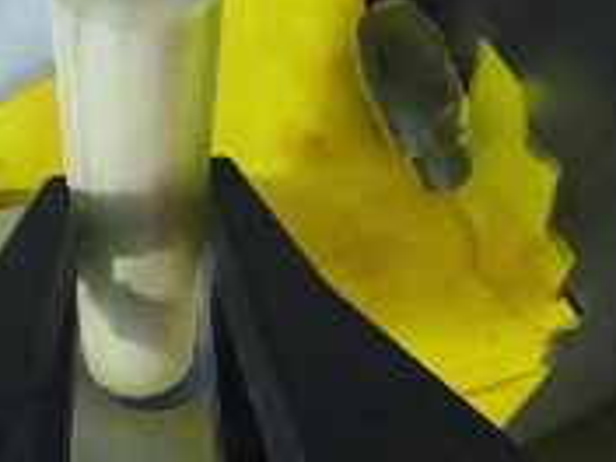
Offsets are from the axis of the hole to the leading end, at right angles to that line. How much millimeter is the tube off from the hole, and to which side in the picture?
2.1 mm to the left

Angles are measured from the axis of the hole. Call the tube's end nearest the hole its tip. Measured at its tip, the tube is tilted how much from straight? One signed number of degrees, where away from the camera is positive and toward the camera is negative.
+18°

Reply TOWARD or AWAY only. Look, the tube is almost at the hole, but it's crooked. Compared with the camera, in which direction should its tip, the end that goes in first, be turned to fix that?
TOWARD
